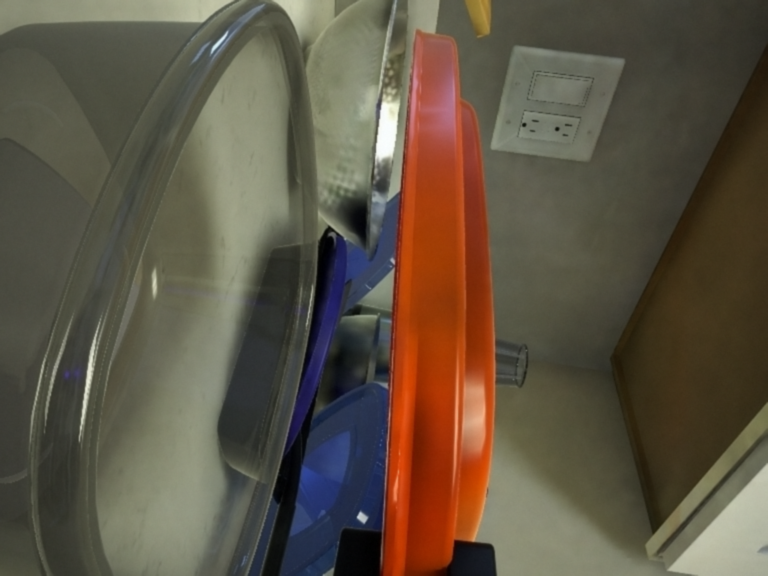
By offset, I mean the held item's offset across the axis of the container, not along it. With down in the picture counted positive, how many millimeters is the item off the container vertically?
-1.2 mm
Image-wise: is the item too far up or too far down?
Too far up
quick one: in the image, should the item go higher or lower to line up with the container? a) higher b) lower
b
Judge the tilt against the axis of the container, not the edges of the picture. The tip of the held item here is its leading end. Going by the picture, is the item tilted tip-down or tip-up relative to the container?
tip-down
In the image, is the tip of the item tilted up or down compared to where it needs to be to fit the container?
down
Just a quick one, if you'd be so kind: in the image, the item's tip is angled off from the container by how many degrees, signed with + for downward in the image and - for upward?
+5°
